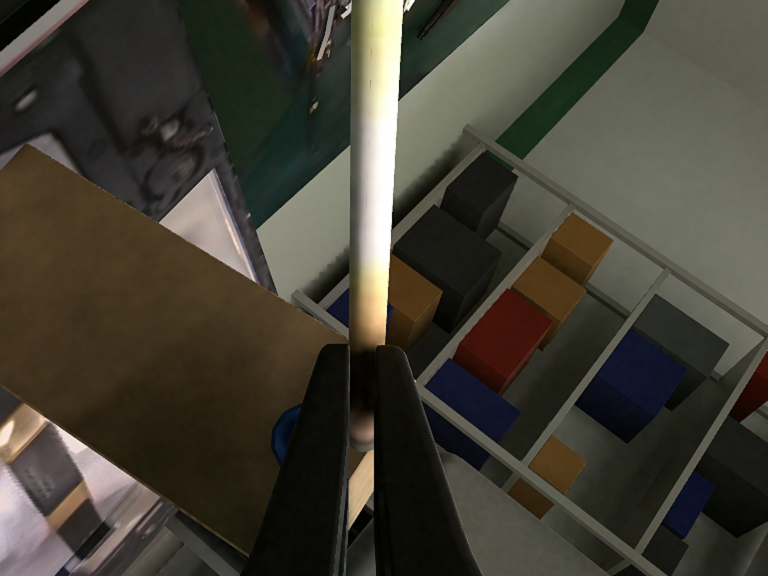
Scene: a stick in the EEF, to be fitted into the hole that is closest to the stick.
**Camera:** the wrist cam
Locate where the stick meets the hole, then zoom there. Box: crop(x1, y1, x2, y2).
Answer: crop(230, 270, 510, 550)
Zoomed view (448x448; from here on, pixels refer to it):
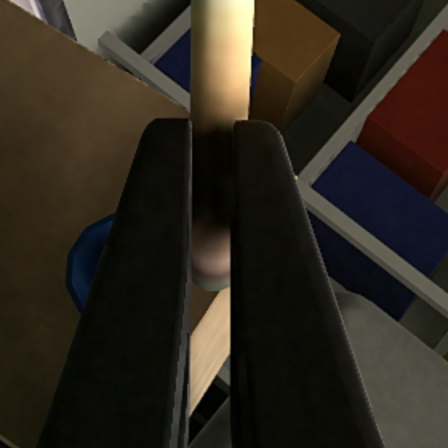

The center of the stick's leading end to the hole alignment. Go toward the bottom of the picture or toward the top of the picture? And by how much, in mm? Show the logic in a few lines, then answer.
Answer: Leading end at (214, 269), hole at (125, 270)
Gap along the axis ≈ 3.9 mm
Pushed straight in, it lands at (214, 278)
Its miss has a component of 7.8 px toward the bottom of the picture
Scale that way ≈ 10.66 px/mm
Offset = 7.8 / 10.66 = 0.7 mm
So: Up, 0.7 mm

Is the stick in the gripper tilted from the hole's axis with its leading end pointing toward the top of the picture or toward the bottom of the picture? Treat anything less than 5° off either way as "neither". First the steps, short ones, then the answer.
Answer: Leading end at (214, 269)
30 mm back along its center line: (221, 29)
If it were straight, that would be at (208, 175)
The difference has a component of 157.7 px toward the top of the picture
At about 12.95 px/mm, that's 157.7 / 12.95 = 12.2 mm
Its tail end leans asin(12.2 / 30) = 24° that way, so its leading end points toward the bottom of the picture
So: Down

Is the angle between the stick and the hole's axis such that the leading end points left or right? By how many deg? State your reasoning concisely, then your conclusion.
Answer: Leading end at (214, 269)
30 mm back along its center line: (221, 29)
If it were straight, that would be at (208, 175)
The difference has a component of 10.9 px right
At about 13.72 px/mm, that's 10.9 / 13.72 = 0.8 mm
Its tail end leans asin(0.8 / 30) = 2° that way, so its leading end points left
So: Left, 2°
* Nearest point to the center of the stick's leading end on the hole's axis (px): (122, 261)
